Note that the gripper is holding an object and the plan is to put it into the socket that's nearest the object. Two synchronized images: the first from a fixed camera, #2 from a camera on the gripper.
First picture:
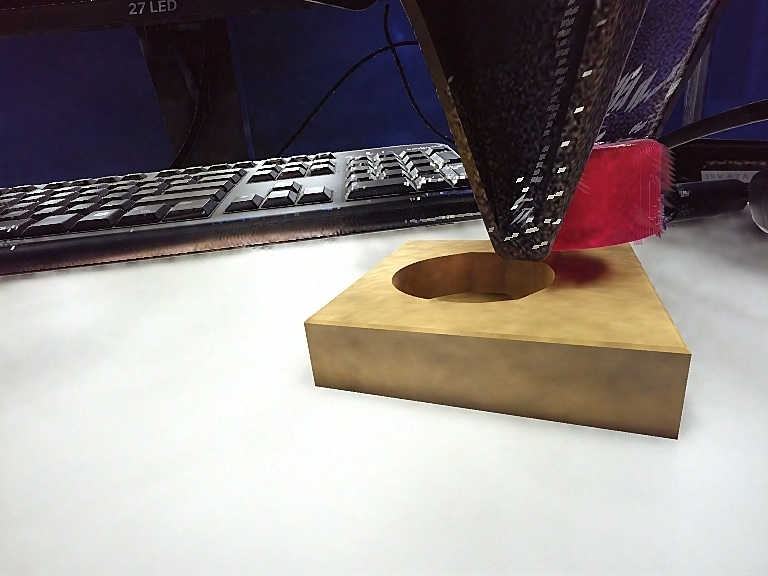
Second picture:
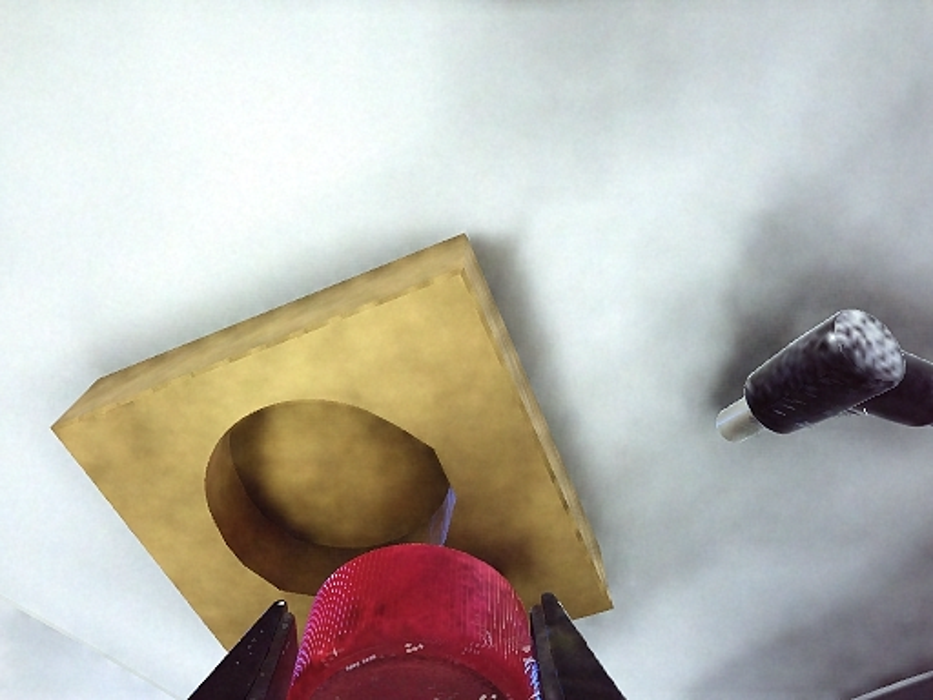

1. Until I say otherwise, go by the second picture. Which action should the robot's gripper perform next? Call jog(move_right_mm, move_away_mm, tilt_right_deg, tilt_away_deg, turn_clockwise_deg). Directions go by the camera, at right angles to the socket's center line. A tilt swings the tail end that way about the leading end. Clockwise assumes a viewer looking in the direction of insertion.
jog(-16.5, -14.8, 0, 5, 0)
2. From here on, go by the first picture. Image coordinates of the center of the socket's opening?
[471, 273]
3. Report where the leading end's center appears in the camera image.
[577, 237]
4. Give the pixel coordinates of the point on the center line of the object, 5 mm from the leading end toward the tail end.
[576, 214]
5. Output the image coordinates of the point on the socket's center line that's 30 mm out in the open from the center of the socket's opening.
[467, 132]
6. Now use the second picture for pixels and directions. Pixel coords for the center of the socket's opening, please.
[329, 507]
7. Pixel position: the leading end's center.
[424, 634]
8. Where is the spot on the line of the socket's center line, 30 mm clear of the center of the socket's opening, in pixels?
[277, 690]
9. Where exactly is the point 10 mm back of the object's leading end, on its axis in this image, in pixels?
[419, 690]
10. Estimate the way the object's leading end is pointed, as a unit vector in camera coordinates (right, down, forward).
[0.00, -0.37, 0.93]
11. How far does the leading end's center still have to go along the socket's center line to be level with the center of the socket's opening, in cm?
0.66 cm
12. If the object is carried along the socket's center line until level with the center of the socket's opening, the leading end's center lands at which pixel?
[427, 599]
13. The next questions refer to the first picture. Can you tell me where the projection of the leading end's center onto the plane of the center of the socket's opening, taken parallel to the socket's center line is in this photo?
[575, 267]
